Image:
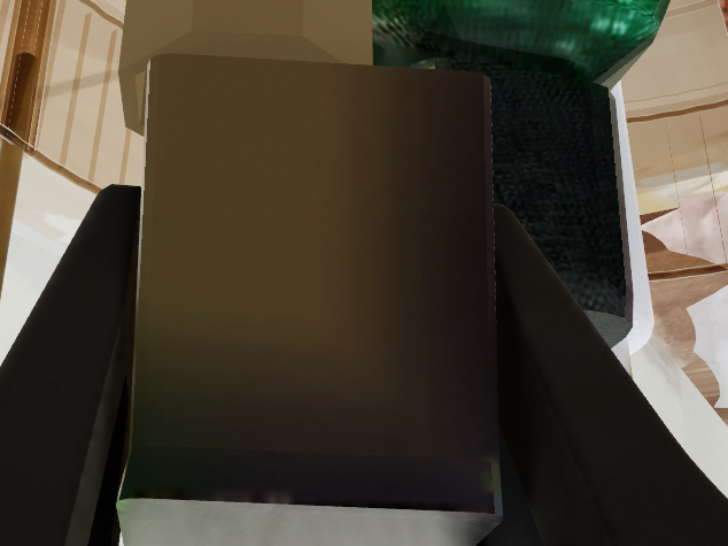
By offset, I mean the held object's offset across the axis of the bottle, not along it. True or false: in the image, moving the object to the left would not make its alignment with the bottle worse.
True
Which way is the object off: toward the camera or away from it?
Away from the camera, 2.7 mm.
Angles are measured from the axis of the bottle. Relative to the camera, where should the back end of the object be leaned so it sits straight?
Toward the camera
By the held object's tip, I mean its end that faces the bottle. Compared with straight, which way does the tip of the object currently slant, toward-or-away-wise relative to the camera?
Toward the camera
